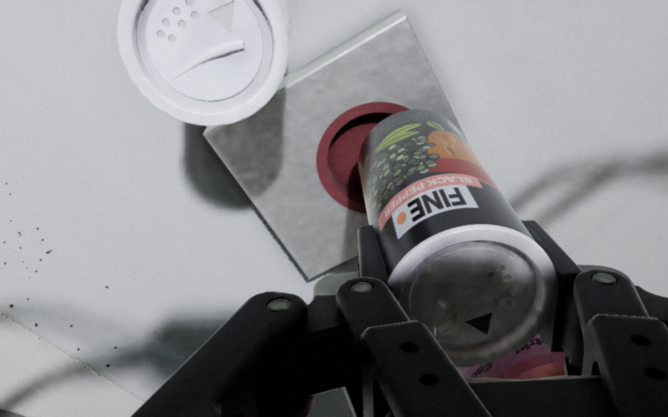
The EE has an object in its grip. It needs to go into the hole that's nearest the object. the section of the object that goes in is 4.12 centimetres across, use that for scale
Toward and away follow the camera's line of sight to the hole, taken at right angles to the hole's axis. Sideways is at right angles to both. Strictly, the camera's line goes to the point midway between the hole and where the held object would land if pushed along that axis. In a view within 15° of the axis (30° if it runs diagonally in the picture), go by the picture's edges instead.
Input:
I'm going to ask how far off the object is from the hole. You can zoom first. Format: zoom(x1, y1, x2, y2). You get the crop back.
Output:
zoom(260, 30, 600, 370)
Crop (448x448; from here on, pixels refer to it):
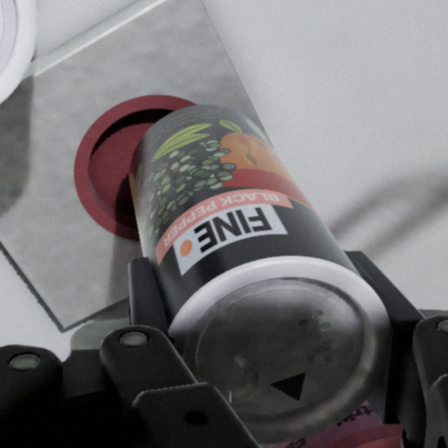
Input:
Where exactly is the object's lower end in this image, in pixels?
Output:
(200, 173)
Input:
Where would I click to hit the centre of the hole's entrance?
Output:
(153, 172)
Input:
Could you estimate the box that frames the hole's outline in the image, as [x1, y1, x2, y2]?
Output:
[87, 108, 218, 230]
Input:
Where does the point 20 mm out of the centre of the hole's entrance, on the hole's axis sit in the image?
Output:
(161, 198)
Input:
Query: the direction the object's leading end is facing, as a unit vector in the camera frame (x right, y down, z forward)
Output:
[-0.04, -0.47, 0.88]
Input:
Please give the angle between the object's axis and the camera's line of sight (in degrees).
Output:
25
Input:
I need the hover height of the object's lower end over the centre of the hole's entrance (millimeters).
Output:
20.4
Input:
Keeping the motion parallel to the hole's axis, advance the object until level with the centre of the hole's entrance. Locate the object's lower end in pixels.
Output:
(189, 147)
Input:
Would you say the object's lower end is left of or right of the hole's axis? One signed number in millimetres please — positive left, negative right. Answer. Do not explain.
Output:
-13.2
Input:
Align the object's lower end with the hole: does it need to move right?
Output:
no
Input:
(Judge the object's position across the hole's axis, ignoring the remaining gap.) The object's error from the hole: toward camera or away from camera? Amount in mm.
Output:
Toward camera, 3.8 mm.
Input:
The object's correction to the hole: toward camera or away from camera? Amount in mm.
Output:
Away from camera, 3.8 mm.
